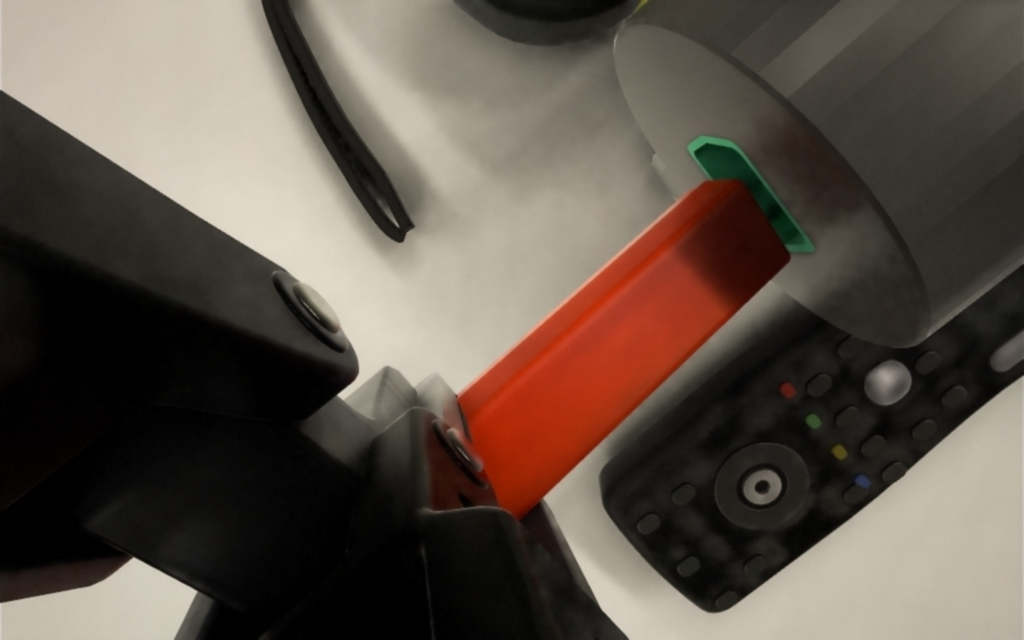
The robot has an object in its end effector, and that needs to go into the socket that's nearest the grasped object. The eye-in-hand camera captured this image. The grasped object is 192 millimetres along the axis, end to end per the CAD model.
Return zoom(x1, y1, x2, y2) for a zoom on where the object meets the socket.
zoom(430, 0, 980, 550)
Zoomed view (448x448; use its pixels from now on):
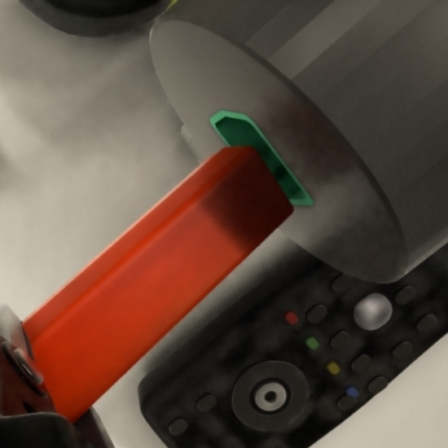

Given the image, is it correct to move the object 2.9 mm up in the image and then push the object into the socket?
No. Tilt the object's rear end 19° away from the camera, pivoting on its leading end. Then make that move, and slide it straight in.

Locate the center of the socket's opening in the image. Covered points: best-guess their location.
[257, 158]

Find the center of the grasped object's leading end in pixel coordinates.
[249, 183]

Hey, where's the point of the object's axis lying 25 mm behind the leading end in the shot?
[170, 255]

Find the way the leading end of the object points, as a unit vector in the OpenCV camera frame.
[0.74, -0.64, 0.19]

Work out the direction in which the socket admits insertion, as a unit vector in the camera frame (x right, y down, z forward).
[0.74, -0.65, -0.14]

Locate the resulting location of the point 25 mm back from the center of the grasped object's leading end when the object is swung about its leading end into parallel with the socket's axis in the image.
[162, 256]

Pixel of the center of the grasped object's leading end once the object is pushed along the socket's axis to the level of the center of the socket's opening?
[267, 168]

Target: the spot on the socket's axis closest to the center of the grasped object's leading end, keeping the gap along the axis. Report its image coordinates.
[239, 173]
